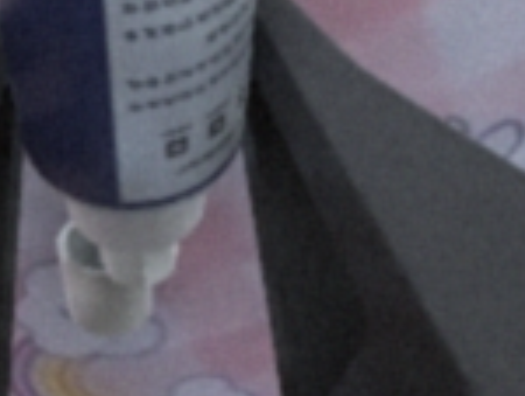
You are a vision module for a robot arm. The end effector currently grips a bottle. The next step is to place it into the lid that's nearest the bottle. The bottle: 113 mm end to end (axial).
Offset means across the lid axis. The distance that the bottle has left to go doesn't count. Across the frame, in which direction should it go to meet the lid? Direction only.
left
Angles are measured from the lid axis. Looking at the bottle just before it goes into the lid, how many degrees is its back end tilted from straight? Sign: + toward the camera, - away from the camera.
+14°
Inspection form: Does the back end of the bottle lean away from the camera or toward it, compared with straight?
The back end leans 14° toward the camera.
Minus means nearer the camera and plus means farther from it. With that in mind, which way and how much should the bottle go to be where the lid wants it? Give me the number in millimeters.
+9 mm
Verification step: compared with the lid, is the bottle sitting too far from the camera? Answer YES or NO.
NO
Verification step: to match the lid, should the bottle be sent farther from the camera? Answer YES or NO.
YES
